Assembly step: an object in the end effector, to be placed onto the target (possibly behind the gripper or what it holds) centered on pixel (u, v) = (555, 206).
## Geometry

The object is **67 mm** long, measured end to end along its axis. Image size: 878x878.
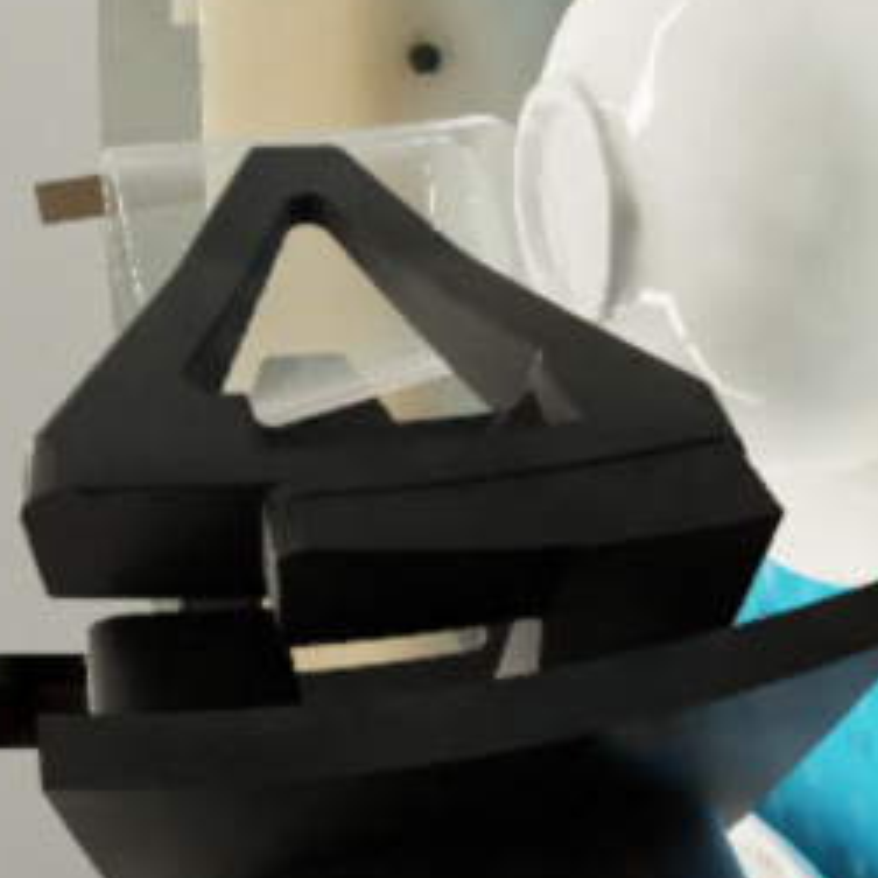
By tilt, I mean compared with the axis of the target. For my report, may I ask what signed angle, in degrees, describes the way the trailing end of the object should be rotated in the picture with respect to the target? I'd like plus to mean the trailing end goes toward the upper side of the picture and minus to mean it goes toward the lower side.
+7°
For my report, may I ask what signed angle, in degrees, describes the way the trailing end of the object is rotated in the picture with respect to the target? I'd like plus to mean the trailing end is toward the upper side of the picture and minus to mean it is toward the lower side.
-7°
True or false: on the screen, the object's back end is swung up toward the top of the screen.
False
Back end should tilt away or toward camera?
away
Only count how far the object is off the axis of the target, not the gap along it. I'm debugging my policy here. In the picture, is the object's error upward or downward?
Downward
